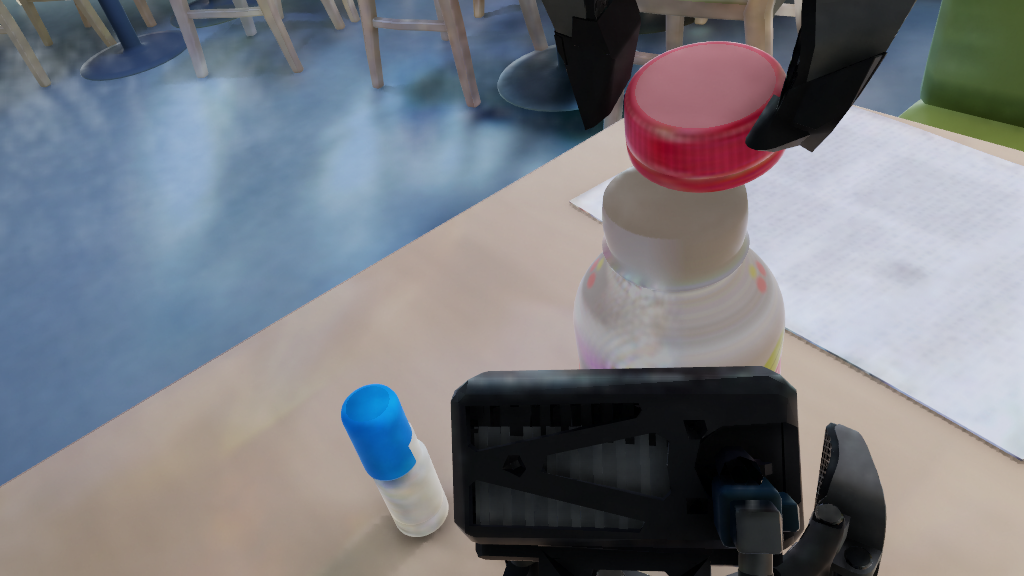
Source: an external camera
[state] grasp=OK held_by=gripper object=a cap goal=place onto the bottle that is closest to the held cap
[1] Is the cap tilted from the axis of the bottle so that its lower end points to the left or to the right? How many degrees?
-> Right, 2 deg
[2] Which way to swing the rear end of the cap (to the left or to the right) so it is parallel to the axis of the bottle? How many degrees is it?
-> Right, 2 deg
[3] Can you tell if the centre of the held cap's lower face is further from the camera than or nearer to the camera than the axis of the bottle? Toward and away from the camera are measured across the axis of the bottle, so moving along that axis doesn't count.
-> Further
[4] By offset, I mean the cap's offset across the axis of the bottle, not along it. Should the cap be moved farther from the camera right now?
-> No
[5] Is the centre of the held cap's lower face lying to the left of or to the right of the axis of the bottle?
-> Right
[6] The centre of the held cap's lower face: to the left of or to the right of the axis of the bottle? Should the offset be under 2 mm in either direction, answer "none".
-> Right
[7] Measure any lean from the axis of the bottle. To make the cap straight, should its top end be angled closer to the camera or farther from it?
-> It should be angled farther from the camera.
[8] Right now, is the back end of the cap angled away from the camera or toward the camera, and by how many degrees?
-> Toward the camera, 9 degrees
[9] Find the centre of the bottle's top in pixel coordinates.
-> [673, 194]
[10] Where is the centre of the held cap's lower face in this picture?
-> [705, 139]
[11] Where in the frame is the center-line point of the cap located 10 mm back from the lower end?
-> [704, 108]
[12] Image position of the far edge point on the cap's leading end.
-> [703, 91]
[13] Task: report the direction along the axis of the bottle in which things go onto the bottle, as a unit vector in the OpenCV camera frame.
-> [0.16, 0.74, 0.65]
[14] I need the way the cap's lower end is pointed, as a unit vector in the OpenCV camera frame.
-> [0.23, 0.63, 0.75]
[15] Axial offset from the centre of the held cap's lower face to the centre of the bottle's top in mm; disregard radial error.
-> 9 mm
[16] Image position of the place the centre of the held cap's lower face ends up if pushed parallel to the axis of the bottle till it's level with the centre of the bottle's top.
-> [705, 167]
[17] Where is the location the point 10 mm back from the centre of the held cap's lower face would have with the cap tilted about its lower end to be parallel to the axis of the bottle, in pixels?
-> [706, 105]
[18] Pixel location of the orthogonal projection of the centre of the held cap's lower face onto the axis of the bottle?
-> [672, 165]
